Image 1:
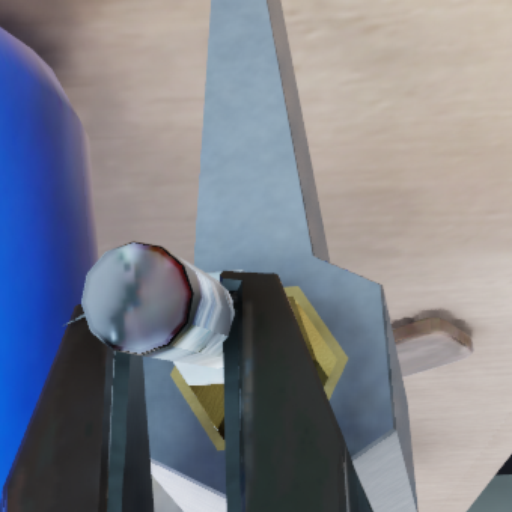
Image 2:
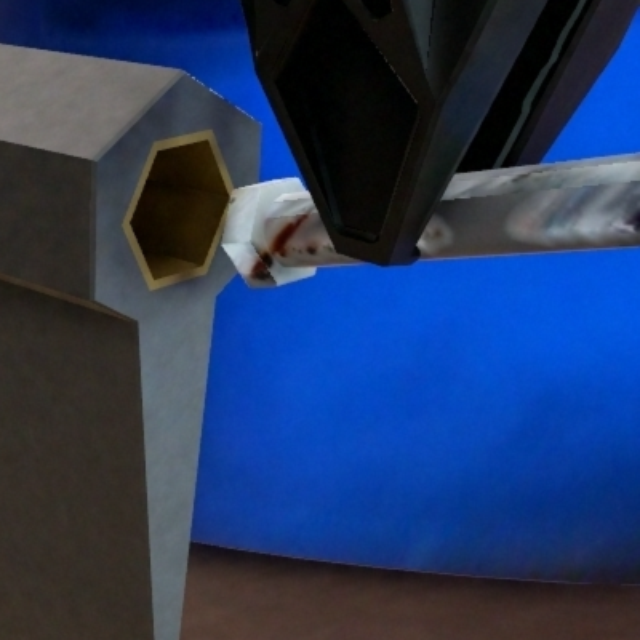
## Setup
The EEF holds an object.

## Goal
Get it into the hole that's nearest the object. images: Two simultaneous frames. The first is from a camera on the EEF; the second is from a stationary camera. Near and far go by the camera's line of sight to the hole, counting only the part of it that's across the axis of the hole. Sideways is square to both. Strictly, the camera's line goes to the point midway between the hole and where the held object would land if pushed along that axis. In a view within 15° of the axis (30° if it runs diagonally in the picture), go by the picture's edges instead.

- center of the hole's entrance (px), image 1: [258, 366]
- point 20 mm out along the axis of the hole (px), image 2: [343, 248]
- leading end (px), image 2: [257, 234]
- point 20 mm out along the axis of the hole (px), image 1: [226, 299]

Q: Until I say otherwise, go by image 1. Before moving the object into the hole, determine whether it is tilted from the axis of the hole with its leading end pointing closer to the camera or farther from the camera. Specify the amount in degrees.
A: farther, 15°

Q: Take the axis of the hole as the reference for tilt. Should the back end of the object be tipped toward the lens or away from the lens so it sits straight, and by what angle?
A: Away from the lens, 15°

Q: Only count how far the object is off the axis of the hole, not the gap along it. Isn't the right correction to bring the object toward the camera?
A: Yes

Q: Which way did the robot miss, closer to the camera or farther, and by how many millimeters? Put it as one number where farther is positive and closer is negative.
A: +2 mm
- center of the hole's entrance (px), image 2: [181, 209]
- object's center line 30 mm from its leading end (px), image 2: [530, 209]
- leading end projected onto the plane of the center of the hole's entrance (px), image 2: [195, 219]
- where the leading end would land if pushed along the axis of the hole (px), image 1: [233, 354]
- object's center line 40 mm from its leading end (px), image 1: [152, 303]
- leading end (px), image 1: [220, 328]

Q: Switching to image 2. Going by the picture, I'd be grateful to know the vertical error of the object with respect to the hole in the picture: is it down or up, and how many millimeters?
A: Down, 1 mm

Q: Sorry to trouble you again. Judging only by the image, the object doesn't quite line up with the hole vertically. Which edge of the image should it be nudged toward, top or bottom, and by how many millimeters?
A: Top, 1 mm
